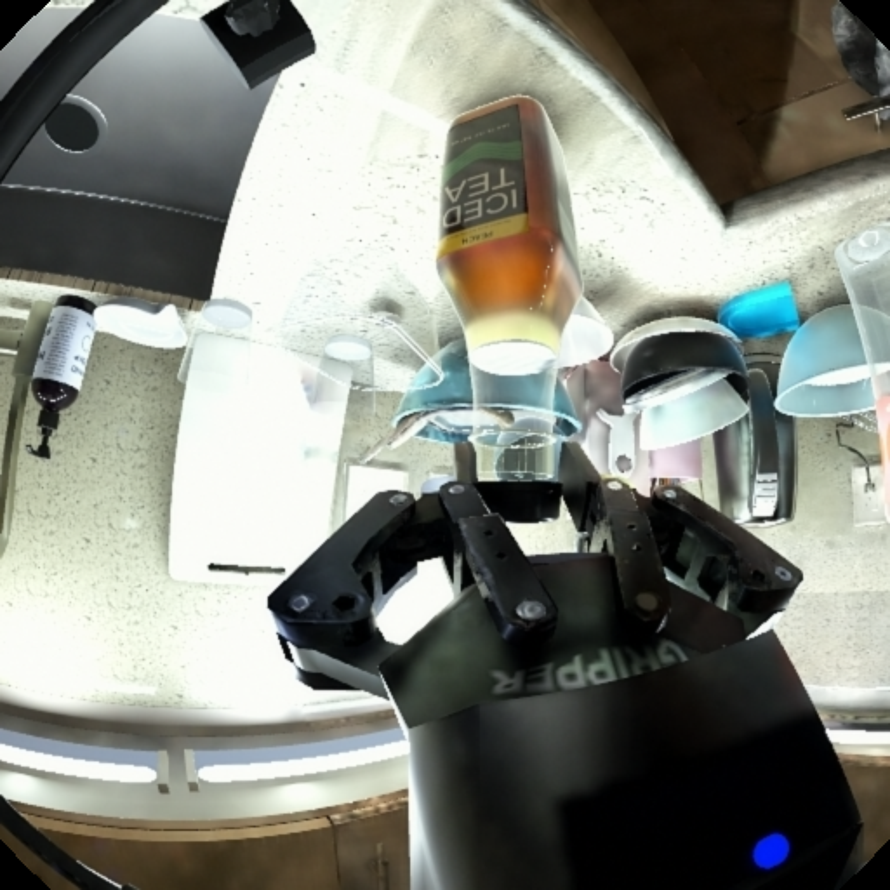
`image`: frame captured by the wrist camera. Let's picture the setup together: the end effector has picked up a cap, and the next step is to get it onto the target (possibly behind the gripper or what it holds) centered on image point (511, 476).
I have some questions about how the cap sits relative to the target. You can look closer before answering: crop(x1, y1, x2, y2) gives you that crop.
crop(410, 430, 590, 610)
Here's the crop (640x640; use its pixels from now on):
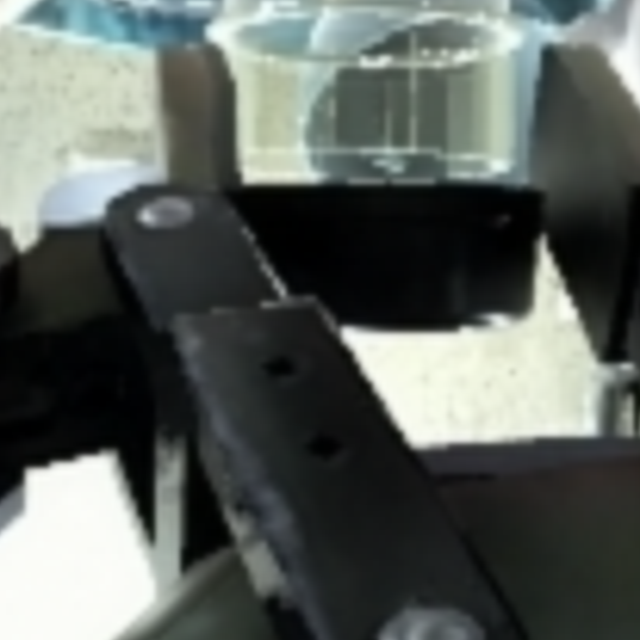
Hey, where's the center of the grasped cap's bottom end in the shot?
[376, 188]
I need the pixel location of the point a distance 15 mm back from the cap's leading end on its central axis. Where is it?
[373, 315]
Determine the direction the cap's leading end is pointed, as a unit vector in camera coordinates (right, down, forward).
[0.03, -0.99, 0.12]
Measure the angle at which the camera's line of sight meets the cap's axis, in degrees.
88°
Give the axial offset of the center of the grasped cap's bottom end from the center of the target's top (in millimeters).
3 mm
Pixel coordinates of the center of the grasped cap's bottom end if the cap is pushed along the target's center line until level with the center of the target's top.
[376, 166]
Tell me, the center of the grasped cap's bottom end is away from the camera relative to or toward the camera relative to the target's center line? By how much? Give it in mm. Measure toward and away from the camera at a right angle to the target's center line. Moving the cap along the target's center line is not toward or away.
Hard to tell from this view: probably between 4 mm toward and 25 mm away. I'd look again from closer, or from another side.
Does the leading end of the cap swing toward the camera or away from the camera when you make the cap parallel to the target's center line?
Away
